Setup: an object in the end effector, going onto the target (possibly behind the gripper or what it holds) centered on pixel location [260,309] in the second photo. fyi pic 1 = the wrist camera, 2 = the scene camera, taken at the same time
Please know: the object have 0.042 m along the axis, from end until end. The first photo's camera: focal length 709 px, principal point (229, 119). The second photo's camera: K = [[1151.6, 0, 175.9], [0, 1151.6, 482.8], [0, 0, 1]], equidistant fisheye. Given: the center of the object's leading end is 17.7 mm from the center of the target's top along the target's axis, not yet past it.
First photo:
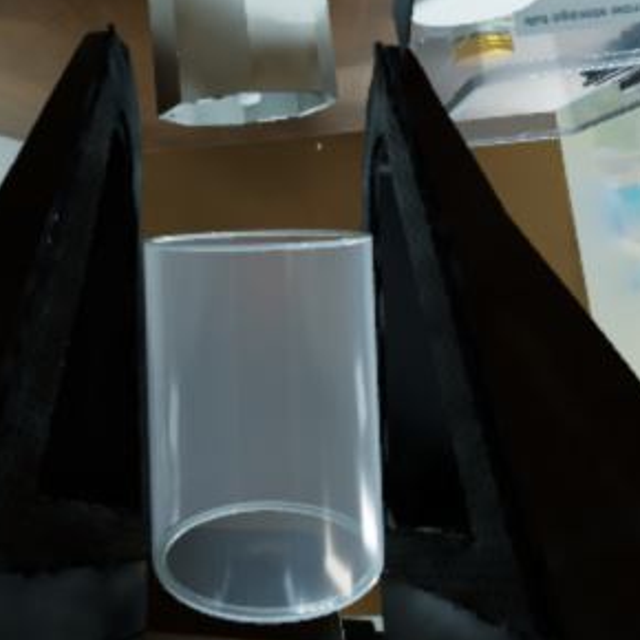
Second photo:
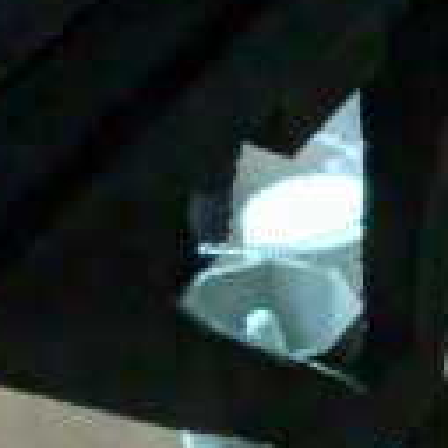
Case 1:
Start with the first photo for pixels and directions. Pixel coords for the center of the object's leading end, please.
(256, 236)
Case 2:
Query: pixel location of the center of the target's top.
(248, 109)
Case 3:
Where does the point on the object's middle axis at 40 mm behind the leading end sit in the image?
(267, 544)
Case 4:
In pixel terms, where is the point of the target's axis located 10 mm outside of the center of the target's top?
(255, 180)
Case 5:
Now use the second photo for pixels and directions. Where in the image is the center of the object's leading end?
(246, 185)
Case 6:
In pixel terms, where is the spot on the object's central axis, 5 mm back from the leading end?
(245, 147)
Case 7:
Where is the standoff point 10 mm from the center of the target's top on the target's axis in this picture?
(251, 240)
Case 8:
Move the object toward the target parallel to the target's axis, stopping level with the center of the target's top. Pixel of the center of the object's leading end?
(262, 311)
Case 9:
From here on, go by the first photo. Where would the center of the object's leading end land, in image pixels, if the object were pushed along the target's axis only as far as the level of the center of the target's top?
(244, 110)
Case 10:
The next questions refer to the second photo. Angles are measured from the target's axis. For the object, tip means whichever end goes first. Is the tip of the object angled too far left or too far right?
Too far left
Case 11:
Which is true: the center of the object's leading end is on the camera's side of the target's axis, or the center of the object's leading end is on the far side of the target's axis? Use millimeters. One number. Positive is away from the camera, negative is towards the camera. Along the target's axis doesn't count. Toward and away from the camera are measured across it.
-0.5
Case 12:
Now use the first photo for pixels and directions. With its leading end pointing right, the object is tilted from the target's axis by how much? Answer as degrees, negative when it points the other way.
3.6
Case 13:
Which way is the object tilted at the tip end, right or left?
Right
